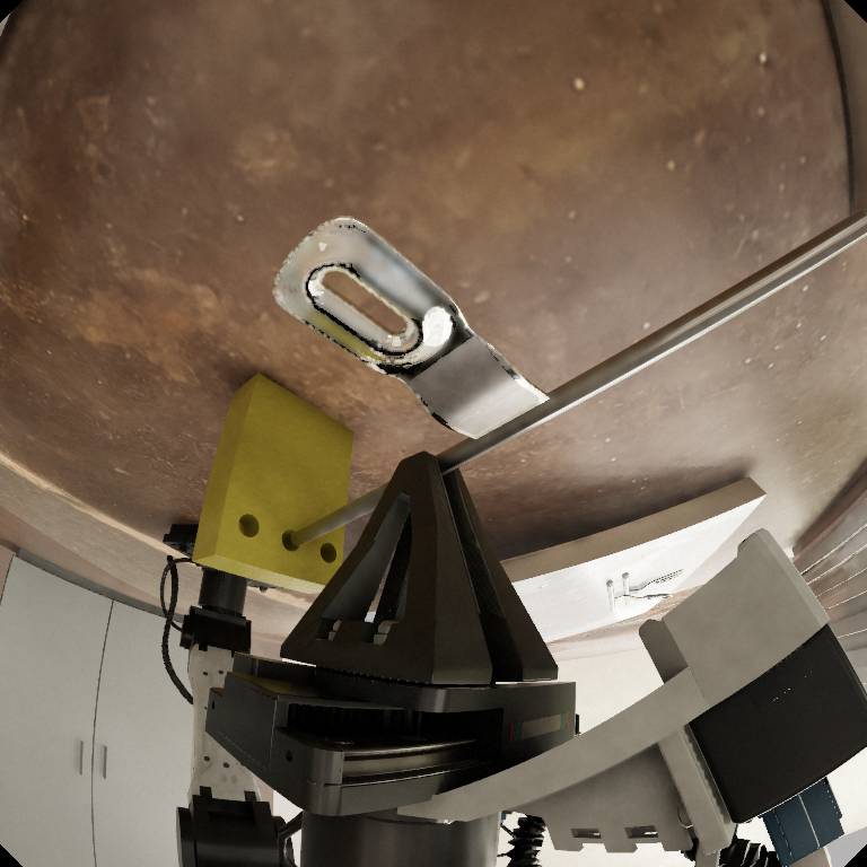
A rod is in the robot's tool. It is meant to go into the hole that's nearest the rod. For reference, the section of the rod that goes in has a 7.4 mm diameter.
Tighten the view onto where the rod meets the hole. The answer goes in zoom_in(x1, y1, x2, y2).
zoom_in(250, 470, 370, 590)
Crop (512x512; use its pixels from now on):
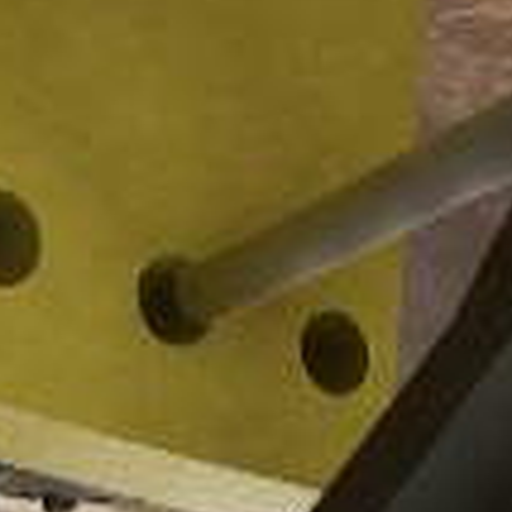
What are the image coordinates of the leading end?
(197, 296)
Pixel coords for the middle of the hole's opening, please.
(176, 300)
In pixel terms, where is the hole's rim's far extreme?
(212, 290)
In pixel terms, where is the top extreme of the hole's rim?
(163, 254)
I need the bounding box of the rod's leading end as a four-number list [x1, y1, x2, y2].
[170, 266, 224, 326]
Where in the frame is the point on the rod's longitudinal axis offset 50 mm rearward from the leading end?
(448, 168)
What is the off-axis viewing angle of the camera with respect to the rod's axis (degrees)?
34.0 deg
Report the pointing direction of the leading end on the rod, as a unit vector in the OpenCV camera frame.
[-0.73, 0.43, 0.53]
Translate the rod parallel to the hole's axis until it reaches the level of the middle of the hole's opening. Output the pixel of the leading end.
(175, 302)
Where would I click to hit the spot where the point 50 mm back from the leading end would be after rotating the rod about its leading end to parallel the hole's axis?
(486, 215)
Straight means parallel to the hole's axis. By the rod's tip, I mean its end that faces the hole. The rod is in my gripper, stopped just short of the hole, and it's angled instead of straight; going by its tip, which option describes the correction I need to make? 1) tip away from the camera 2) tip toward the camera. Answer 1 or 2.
2
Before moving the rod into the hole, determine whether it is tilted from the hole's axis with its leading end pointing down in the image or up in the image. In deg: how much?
Down, 6.4 deg
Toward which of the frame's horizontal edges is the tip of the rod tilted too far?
Toward the bottom edge
